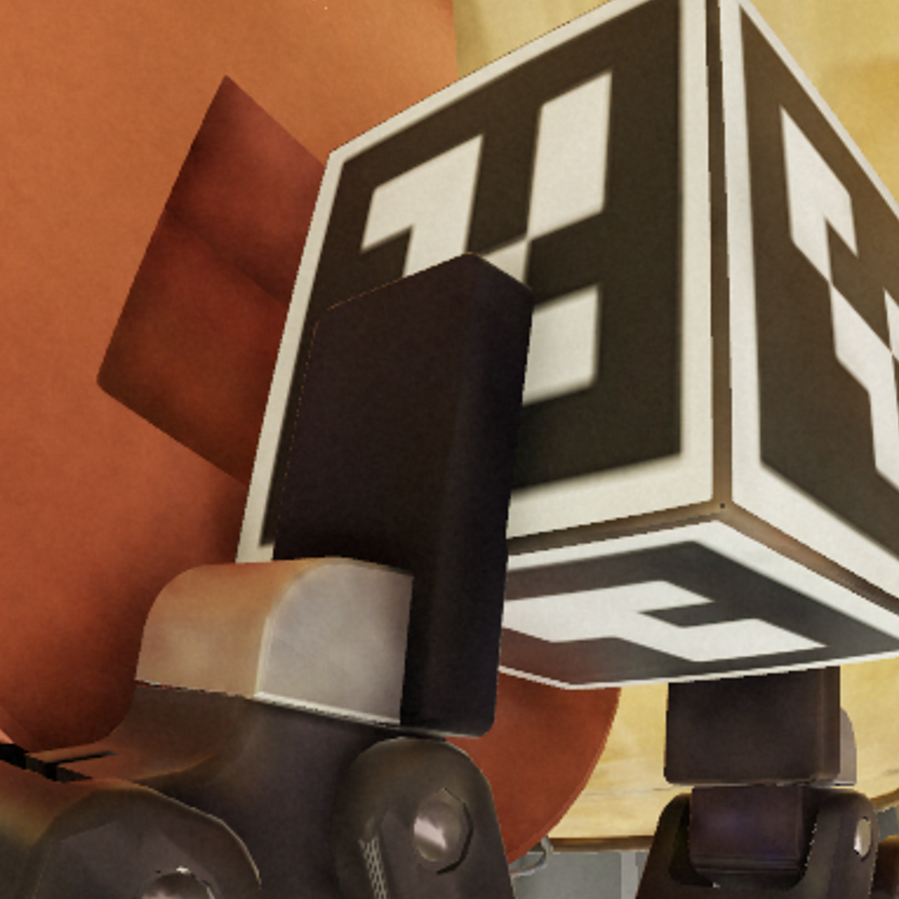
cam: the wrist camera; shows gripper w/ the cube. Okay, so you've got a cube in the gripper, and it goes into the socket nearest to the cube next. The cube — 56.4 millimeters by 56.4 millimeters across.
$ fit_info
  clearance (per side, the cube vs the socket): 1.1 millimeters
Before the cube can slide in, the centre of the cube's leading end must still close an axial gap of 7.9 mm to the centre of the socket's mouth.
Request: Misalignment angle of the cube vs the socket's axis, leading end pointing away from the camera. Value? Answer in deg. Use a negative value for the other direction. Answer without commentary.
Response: 11
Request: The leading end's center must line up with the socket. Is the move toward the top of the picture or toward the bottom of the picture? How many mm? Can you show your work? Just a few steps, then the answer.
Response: Leading end at (448, 437), socket at (334, 335)
Gap along the axis ≈ 7.9 mm
Pushed straight in, it lands at (404, 459)
Its miss has a component of 142.1 px toward the bottom of the picture
Scale that way ≈ 7.56 px/mm
Offset = 142.1 / 7.56 = 18.8 mm
Answer: 18.8 mm up
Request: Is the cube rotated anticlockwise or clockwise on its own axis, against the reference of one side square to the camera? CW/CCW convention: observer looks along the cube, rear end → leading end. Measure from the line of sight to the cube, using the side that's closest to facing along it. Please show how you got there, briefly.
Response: Across its leading end, its midline runs from (423, 652) to (473, 255)
Square to the camera, that would run from (507, 644) to (394, 228)
So it's rolled about 32° clockwise
Answer: Clockwise
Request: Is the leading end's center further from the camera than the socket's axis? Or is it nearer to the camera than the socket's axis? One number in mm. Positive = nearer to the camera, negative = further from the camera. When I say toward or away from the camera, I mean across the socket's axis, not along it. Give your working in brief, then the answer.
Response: Leading end at (448, 437), socket at (334, 335)
Gap along the axis ≈ 7.9 mm
Pushed straight in, it lands at (404, 459)
Its miss has a component of 0.8 px further from the camera
Scale that way ≈ 4.36 px/mm
Offset = 0.8 / 4.36 = 0.2 mm
Answer: -0.2
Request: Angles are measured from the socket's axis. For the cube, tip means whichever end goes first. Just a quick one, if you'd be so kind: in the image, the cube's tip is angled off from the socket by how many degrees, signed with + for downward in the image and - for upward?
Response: -8°
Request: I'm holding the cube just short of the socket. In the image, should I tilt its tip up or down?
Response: Down
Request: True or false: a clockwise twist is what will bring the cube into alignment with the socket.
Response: True
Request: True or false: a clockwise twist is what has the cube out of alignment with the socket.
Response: False
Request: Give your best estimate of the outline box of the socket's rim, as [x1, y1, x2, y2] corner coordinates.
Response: [94, 73, 480, 618]
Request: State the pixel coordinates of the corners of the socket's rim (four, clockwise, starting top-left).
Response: (225, 73), (480, 306), (472, 618), (94, 384)
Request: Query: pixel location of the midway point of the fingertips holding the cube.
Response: (627, 396)
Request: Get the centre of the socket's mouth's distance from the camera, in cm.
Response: 13.1 cm
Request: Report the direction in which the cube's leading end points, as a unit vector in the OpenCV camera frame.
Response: [-0.82, 0.28, 0.50]
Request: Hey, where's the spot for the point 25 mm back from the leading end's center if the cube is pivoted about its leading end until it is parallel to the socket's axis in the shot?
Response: (607, 355)
